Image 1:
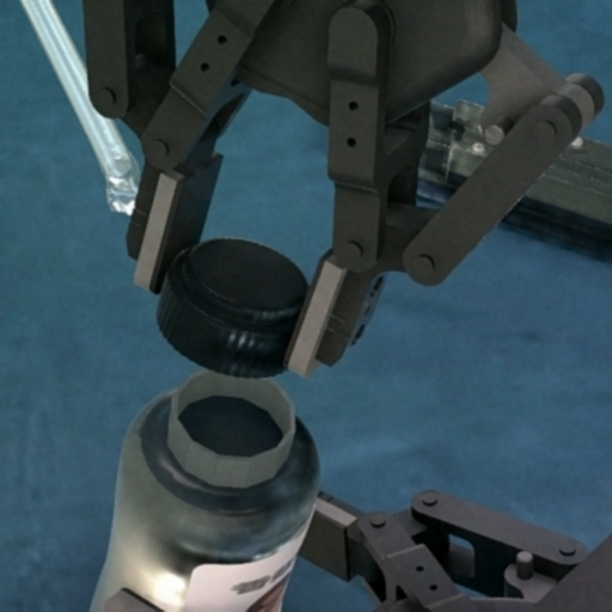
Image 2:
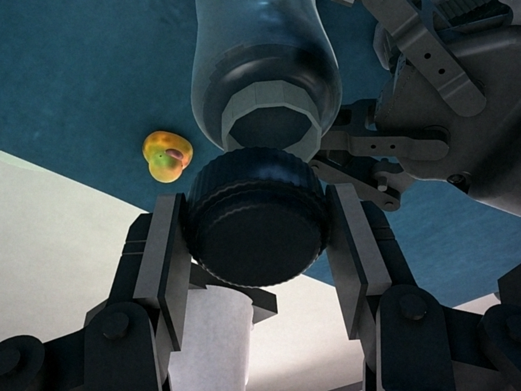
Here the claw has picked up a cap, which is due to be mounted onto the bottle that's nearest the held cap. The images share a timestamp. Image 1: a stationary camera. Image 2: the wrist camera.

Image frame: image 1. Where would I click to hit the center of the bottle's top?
(233, 411)
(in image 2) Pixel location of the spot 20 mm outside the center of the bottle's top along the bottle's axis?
(276, 186)
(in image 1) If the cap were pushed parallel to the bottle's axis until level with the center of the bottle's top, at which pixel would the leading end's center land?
(215, 396)
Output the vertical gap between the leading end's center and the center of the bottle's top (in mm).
27 mm
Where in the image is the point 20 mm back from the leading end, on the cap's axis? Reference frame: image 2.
(258, 250)
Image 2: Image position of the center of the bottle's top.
(271, 143)
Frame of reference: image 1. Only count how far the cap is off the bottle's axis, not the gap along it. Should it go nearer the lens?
Yes
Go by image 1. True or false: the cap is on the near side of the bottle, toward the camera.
False
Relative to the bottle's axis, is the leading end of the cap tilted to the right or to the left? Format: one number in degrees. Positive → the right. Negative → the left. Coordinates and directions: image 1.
-4
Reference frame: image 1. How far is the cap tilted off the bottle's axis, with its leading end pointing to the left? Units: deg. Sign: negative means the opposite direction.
4
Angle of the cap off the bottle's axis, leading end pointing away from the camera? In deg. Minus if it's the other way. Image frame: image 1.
-11
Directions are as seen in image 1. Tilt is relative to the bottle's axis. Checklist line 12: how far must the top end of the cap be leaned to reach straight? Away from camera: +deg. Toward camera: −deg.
-11°
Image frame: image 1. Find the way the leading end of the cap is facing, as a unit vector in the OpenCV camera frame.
[-0.27, 0.79, 0.55]
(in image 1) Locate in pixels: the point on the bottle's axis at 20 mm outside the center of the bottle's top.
(244, 364)
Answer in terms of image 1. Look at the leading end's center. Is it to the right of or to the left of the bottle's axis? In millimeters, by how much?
Left, 6 mm
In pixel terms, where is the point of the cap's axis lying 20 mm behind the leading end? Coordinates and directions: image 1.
(248, 271)
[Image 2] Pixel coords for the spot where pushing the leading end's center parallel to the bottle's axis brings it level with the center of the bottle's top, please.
(251, 141)
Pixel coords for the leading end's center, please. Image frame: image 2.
(255, 202)
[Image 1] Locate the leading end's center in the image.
(229, 330)
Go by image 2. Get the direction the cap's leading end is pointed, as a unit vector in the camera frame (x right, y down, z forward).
[-0.05, -0.63, 0.77]
